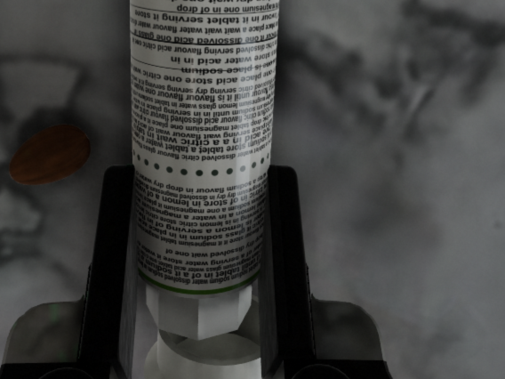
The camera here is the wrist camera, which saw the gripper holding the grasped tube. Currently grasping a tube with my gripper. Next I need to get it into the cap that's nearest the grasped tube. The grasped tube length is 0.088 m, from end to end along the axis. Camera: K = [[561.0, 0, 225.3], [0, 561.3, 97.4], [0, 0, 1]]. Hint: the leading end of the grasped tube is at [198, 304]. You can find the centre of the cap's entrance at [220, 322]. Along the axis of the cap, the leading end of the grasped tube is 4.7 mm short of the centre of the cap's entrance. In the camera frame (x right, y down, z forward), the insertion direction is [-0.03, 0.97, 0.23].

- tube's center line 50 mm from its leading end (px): [203, 94]
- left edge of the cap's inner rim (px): [165, 321]
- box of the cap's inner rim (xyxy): [166, 292, 274, 359]
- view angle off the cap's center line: 55°
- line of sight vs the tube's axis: 53°
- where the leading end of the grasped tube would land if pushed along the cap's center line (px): [198, 322]
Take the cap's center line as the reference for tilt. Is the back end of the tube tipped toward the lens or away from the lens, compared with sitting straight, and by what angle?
Toward the lens, 3°
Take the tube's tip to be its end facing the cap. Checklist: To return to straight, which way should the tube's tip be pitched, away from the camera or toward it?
The tip should be pitched 3° toward the camera.
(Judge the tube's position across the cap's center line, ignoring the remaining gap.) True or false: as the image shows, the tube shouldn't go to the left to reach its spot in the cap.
True
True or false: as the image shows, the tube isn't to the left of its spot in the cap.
False
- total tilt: 3°
